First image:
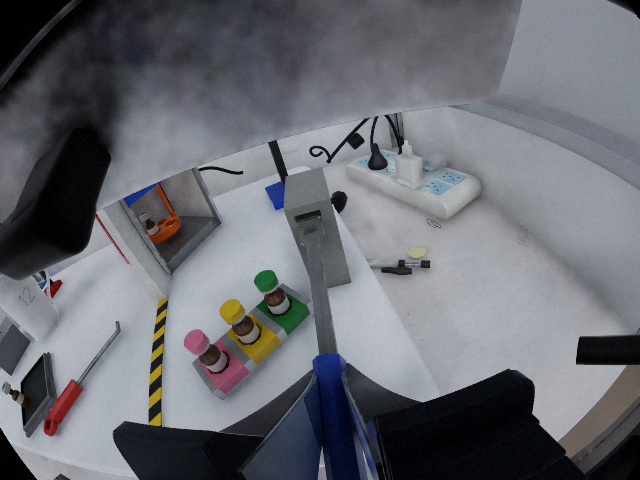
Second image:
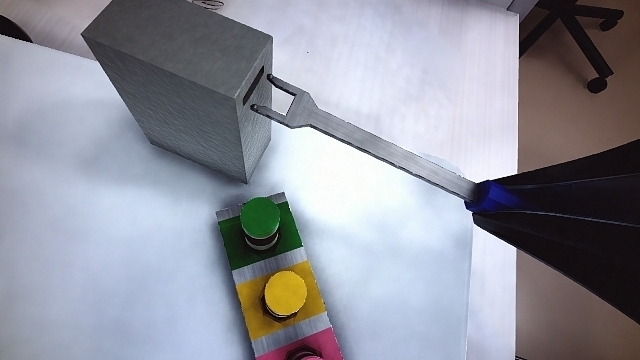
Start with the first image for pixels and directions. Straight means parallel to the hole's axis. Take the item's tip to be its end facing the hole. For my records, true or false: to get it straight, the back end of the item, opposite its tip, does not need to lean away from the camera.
True
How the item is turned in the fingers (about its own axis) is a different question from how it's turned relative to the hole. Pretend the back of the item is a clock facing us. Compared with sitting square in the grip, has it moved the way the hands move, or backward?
It has moved backward, 11°.
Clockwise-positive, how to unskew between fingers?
+11°
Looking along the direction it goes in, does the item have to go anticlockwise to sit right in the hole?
No
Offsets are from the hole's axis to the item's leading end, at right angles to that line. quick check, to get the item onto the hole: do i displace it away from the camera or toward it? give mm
toward the camera, 2 mm
